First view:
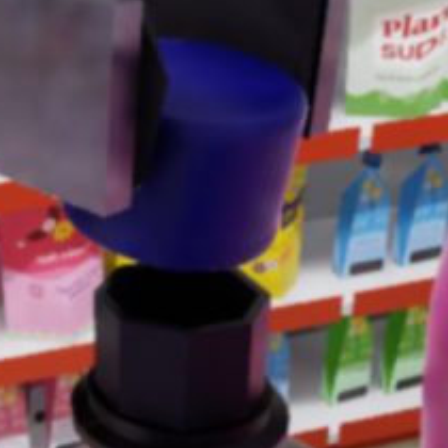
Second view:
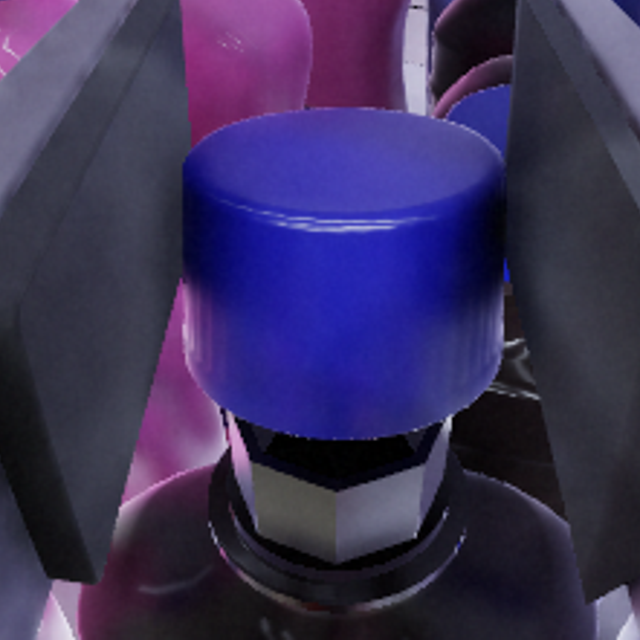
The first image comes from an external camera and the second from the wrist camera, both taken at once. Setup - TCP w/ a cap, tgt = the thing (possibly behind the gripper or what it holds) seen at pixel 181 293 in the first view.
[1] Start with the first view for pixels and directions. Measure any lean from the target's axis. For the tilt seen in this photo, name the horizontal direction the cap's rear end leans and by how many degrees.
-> Right, 10°
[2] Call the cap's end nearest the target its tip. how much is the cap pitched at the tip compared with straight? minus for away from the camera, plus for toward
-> -8°
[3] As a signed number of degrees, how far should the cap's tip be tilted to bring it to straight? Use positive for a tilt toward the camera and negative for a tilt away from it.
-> +8°
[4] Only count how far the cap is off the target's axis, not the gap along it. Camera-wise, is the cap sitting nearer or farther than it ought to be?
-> farther
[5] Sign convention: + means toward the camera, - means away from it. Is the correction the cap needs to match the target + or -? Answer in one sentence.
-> The correction is +.
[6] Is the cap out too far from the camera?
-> Yes
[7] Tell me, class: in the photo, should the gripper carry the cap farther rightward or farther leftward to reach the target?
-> It should carry it farther rightward.
